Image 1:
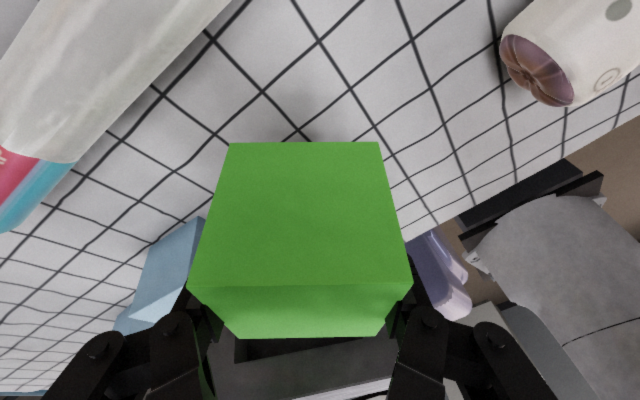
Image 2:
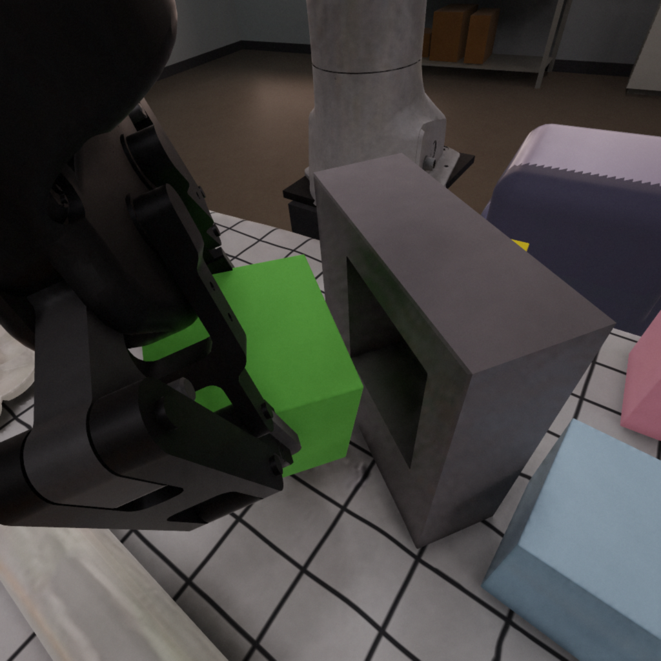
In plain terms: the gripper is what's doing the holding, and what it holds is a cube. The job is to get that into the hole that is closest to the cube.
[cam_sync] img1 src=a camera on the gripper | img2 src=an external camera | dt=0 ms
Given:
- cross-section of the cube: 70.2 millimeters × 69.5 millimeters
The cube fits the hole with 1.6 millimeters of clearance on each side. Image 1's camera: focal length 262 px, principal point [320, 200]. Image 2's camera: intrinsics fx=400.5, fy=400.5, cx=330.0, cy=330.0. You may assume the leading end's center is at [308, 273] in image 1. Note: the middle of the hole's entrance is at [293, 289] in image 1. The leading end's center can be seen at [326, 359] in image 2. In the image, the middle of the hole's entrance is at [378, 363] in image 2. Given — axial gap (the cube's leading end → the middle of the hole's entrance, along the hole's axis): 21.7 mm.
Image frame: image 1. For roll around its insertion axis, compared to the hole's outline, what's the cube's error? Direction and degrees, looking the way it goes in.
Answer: Clockwise 9°
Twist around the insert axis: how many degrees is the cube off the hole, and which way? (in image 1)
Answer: 9°, clockwise
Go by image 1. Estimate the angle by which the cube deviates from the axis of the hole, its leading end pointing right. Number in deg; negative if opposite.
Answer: 0
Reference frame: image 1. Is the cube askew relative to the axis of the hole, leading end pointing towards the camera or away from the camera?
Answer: away
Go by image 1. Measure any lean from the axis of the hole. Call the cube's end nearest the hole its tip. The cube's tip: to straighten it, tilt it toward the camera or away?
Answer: Toward, by 4°.
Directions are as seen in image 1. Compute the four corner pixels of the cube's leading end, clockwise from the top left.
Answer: [256, 225], [360, 224], [375, 336], [238, 339]
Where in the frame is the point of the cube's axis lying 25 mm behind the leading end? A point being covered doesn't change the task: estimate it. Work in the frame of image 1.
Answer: [306, 253]
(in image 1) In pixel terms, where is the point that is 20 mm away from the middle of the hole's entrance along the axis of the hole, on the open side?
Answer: [290, 275]
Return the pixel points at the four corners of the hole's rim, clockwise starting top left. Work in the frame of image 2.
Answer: [346, 255], [427, 373], [410, 469], [350, 357]
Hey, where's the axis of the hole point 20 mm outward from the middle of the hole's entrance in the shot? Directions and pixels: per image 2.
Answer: [337, 377]
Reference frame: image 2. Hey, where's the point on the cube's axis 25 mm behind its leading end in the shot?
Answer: [273, 373]
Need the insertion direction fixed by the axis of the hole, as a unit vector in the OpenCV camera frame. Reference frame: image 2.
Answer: [0.94, -0.29, 0.20]
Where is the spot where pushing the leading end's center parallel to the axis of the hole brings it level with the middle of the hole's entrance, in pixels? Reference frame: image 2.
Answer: [369, 345]
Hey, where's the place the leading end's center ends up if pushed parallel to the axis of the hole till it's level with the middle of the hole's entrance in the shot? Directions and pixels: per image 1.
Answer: [309, 289]
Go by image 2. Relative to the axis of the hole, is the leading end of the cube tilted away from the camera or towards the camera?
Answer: away
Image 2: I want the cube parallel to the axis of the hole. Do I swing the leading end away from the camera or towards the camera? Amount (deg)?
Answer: 3° towards
